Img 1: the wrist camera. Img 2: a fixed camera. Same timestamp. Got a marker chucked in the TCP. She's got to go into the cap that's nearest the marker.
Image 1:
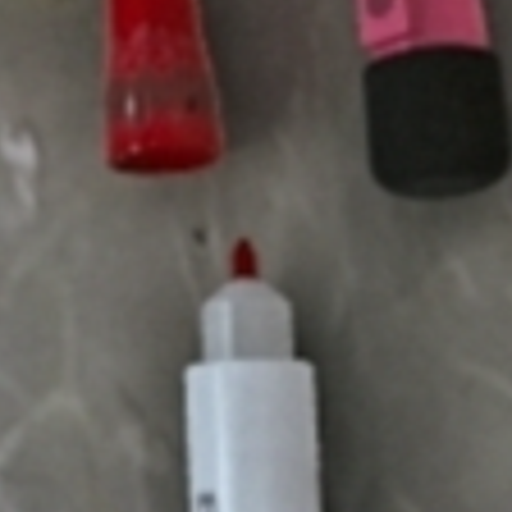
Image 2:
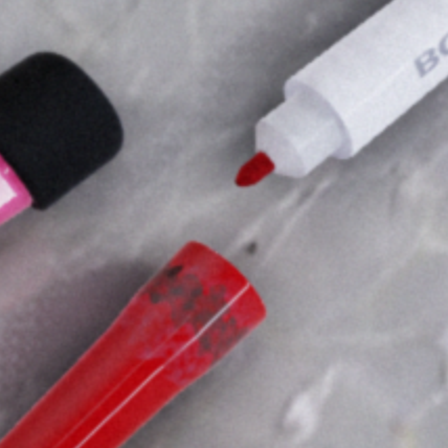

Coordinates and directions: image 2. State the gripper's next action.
Swing the marker's back end 3.7 degrees toward the top of the picture, pivoting on its leading end. Move the marker 8 mm toward the bottom of the picture and 1 mm nearer to the camera. Then guide it straight in.
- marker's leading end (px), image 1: (243, 236)
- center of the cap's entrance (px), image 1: (165, 162)
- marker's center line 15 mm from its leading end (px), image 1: (248, 367)
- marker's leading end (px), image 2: (236, 185)
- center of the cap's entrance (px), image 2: (227, 279)
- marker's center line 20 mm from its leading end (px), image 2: (342, 100)
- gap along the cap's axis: 10 mm
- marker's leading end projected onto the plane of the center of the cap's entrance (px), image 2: (180, 235)
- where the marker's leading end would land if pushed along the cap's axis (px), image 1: (233, 151)
